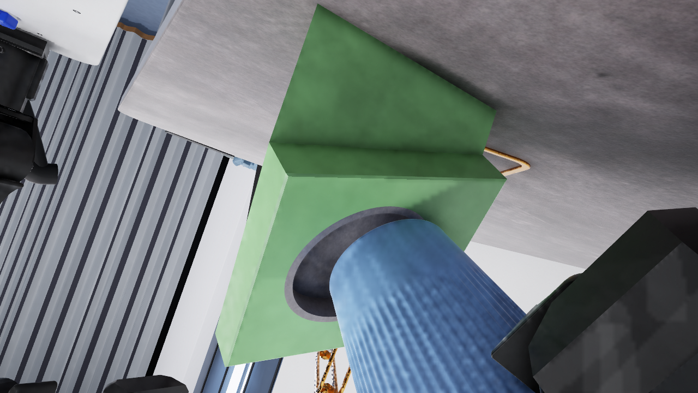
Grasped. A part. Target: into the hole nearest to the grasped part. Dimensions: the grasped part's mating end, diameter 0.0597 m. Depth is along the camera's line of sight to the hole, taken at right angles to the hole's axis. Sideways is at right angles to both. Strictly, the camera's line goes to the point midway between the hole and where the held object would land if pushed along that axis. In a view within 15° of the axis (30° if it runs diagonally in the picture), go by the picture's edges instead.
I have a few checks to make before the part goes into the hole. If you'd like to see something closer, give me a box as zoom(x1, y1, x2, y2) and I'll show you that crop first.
zoom(210, 93, 510, 393)
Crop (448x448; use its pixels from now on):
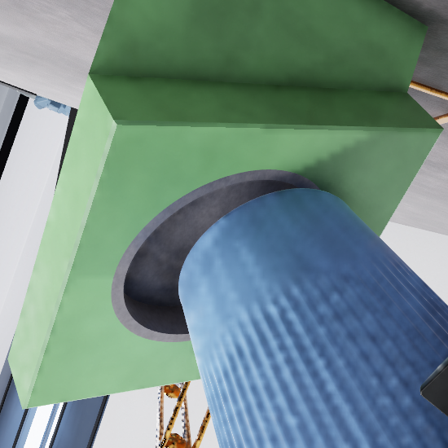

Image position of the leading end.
(267, 258)

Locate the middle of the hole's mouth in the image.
(224, 262)

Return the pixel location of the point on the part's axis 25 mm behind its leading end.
(303, 322)

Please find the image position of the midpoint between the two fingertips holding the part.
(393, 430)

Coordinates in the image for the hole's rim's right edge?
(315, 205)

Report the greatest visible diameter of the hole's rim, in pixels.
215

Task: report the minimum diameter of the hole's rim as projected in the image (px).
125

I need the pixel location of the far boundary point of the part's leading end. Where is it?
(293, 304)

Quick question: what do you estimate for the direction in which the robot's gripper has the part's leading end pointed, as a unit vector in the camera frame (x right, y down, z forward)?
[-0.35, -0.61, 0.71]

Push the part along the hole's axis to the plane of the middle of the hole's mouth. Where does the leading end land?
(263, 252)

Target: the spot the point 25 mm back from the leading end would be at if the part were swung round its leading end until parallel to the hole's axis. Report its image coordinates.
(307, 322)

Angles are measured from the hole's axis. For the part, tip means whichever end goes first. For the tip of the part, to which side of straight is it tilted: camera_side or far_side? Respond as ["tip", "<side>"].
["tip", "far_side"]

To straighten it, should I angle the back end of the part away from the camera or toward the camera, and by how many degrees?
Away from the camera, 2 degrees

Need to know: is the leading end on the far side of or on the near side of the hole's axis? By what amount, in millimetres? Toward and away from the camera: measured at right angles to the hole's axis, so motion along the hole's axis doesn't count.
6.1 mm to the far side

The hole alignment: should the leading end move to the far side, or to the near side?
Near side

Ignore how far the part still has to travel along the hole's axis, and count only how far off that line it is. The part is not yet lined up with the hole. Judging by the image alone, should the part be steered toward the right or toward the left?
Toward the left

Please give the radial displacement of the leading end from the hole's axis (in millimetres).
12.8
